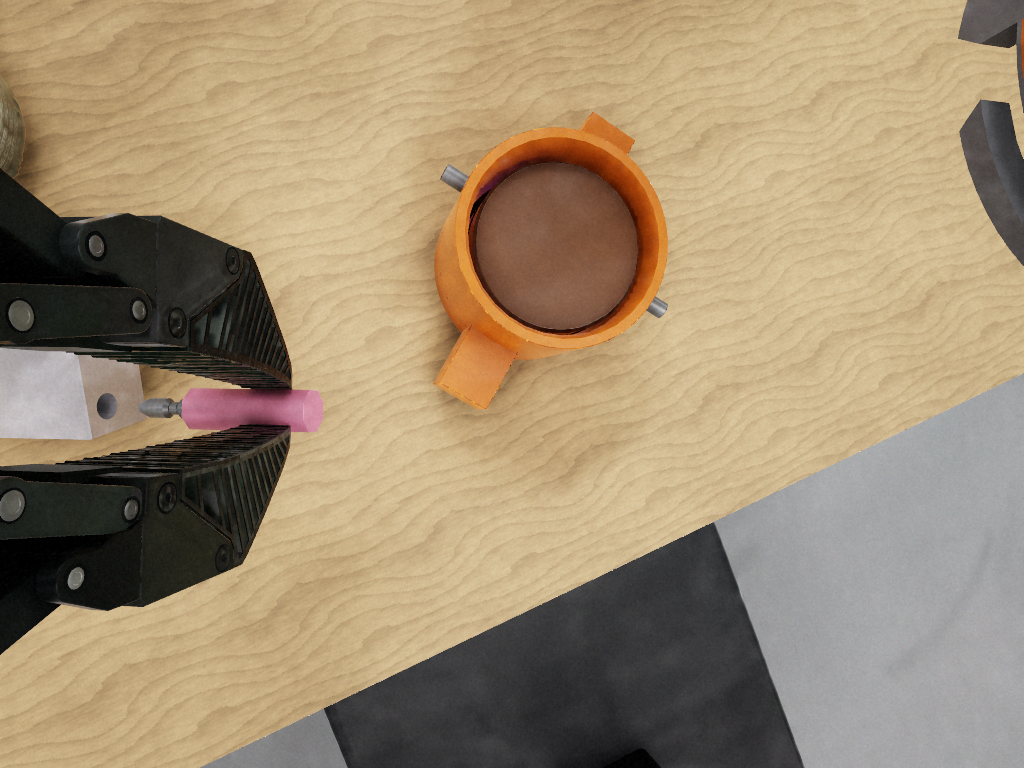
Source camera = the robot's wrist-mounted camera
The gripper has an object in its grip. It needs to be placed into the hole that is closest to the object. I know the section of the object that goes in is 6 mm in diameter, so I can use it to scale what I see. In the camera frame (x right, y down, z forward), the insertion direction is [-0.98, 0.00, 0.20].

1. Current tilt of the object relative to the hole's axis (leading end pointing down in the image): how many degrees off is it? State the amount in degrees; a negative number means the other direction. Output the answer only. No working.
-1

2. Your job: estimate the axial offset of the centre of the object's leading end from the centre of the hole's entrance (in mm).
15.2 mm

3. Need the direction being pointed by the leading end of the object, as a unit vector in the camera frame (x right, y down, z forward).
[-0.98, -0.01, 0.19]

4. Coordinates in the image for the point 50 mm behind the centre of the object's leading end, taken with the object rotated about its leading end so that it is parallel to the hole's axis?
x=294, y=409

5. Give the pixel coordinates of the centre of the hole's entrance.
x=107, y=406

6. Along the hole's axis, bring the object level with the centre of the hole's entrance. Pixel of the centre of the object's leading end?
x=97, y=407

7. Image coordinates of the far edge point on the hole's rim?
x=117, y=406

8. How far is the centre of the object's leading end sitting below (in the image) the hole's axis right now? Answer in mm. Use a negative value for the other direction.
0.3

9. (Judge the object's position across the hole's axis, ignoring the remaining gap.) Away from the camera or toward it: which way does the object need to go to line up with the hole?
away

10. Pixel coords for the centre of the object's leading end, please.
x=141, y=407

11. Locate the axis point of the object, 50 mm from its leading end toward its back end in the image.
x=294, y=410
